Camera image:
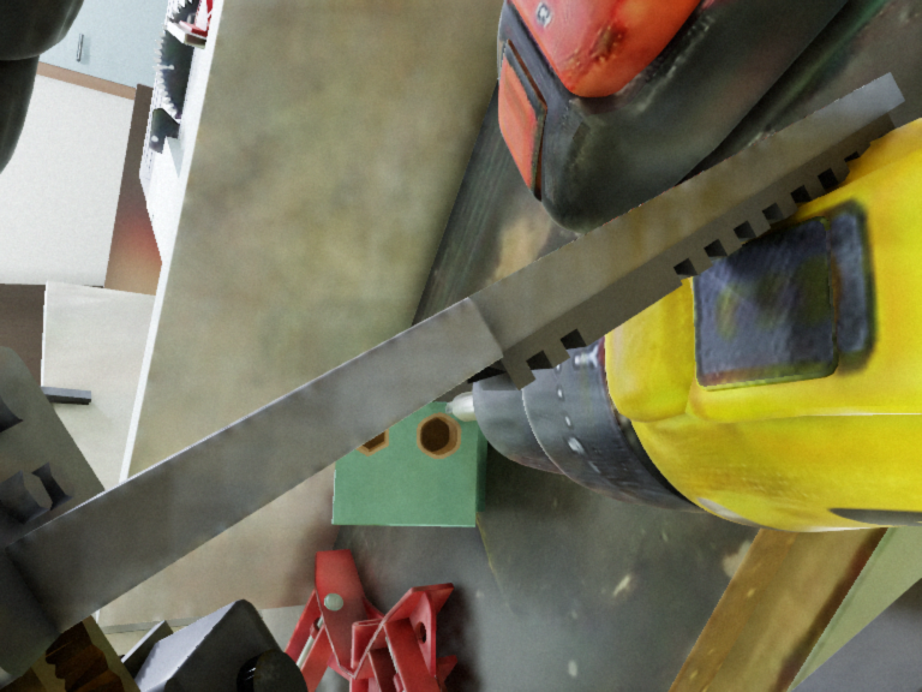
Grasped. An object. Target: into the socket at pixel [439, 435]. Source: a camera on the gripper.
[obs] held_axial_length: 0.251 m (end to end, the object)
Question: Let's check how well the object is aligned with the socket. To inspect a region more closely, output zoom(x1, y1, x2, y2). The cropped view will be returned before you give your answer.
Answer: zoom(350, 320, 530, 500)
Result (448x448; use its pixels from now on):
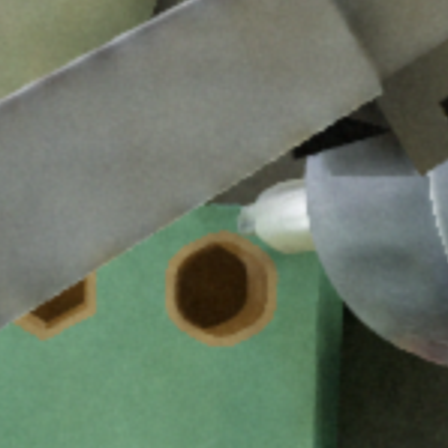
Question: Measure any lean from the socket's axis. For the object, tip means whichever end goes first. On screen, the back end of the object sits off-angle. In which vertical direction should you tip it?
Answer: Down
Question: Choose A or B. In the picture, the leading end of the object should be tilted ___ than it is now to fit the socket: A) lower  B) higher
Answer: B
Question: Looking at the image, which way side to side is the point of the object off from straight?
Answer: Left
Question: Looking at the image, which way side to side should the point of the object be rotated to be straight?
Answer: Right
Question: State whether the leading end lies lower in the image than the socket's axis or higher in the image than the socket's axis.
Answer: higher
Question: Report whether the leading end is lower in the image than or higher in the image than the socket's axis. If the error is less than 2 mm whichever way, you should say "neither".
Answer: higher
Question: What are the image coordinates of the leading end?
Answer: (241, 223)
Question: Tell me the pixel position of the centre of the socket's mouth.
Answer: (221, 288)
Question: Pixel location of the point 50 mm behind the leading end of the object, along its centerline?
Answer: (377, 201)
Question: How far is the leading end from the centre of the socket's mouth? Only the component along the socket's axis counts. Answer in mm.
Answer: Can't tell exactly from nearly end-on: about 0 to 22 mm. A side view would settle it.
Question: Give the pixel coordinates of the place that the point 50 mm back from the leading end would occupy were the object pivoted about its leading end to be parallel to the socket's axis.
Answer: (283, 217)
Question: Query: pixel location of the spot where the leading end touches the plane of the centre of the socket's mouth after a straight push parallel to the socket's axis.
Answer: (239, 224)
